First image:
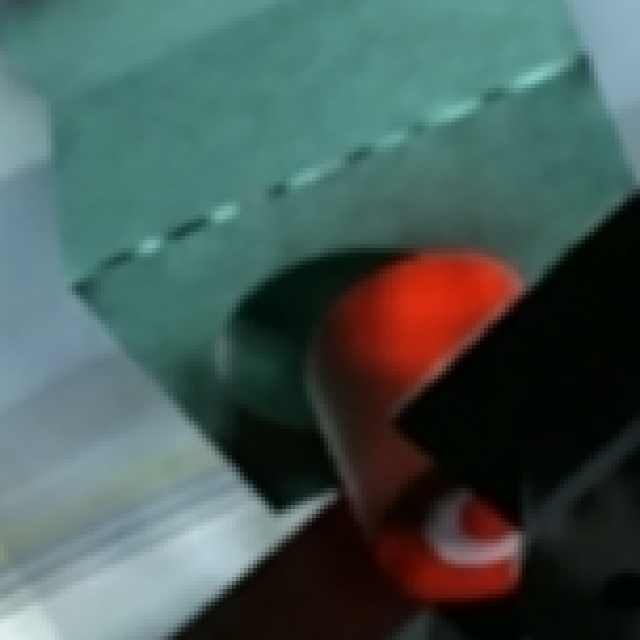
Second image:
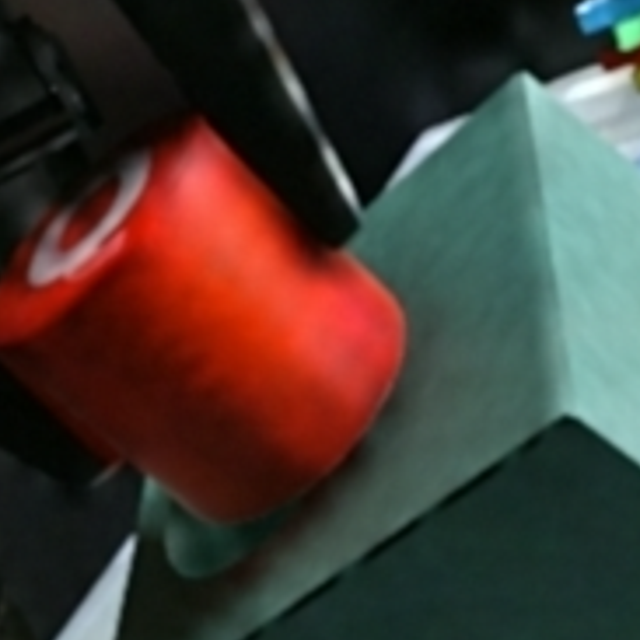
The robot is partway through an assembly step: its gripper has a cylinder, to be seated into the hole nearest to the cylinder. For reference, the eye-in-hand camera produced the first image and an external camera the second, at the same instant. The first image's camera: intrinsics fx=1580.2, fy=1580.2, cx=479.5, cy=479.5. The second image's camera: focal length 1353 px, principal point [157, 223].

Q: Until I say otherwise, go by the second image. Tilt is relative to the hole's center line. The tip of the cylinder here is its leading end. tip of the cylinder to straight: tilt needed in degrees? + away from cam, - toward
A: -4°

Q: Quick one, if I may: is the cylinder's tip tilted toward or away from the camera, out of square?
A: Away

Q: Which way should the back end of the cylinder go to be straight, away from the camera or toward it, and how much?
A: Away from the camera, 4 degrees.

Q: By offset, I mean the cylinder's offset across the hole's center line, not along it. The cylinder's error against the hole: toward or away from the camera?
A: Toward

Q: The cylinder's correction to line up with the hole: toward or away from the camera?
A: Away

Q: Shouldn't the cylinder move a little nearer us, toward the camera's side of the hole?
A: No

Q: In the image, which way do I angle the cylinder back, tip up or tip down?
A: Tip up

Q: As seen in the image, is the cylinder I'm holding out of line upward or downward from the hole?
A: upward

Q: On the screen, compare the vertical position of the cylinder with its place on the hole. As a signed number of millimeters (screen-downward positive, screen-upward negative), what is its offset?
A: -5 mm
